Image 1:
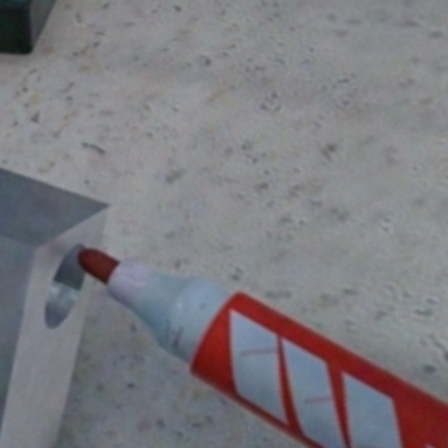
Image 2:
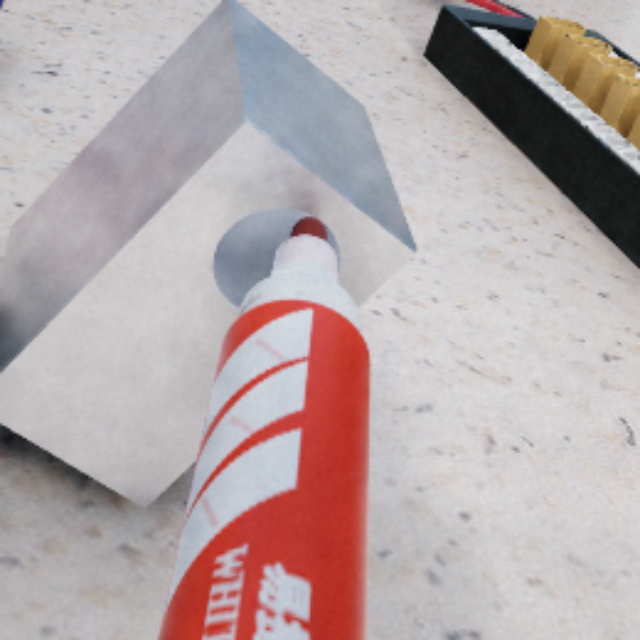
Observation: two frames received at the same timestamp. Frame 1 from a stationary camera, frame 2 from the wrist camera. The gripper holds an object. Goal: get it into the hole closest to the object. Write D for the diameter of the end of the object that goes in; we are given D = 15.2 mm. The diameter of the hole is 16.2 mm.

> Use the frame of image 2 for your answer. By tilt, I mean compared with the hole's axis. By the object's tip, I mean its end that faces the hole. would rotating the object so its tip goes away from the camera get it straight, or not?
no

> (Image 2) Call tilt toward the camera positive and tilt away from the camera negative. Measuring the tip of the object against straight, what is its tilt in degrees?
-2°

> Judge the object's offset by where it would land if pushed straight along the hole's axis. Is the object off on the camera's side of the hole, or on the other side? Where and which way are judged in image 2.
the camera's side

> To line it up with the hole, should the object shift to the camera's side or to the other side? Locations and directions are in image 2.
the other side

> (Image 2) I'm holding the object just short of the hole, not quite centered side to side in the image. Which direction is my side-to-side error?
Rightward.

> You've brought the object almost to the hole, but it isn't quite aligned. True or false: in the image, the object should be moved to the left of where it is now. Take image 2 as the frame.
True

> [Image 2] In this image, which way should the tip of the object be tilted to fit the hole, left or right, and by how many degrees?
Left, 10 degrees

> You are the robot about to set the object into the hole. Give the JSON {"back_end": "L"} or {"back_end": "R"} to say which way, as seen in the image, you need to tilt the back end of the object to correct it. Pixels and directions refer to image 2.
{"back_end": "R"}

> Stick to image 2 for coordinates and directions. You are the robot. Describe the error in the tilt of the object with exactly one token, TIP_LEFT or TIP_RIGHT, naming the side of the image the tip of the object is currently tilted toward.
TIP_RIGHT
